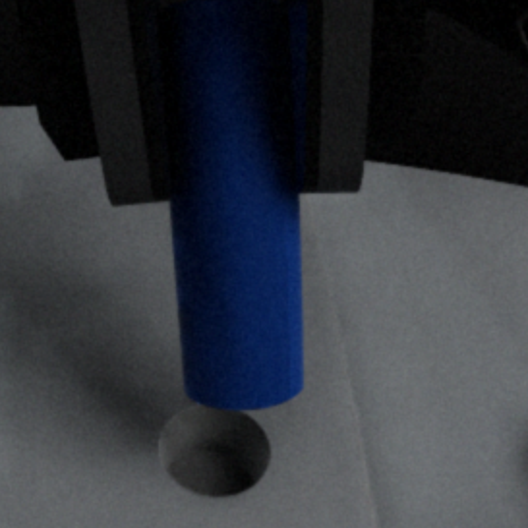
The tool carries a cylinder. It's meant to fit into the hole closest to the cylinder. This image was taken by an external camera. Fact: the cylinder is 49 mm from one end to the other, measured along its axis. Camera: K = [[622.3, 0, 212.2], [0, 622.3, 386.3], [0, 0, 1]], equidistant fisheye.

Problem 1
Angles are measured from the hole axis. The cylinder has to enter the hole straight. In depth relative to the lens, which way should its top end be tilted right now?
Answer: Toward the lens
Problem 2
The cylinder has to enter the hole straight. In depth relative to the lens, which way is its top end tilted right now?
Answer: Away from the lens
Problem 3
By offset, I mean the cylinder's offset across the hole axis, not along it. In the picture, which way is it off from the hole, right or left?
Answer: right
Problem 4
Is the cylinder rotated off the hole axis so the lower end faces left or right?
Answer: Right
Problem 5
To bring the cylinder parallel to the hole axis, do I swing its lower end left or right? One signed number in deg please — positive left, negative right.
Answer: 12
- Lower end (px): (243, 388)
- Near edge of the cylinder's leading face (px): (233, 412)
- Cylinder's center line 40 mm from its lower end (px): (227, 81)
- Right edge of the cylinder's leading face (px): (303, 387)
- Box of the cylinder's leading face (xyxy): [184, 368, 303, 412]
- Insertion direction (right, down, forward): [-0.08, 0.64, 0.76]
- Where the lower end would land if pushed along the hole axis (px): (232, 447)
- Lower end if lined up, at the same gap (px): (224, 388)
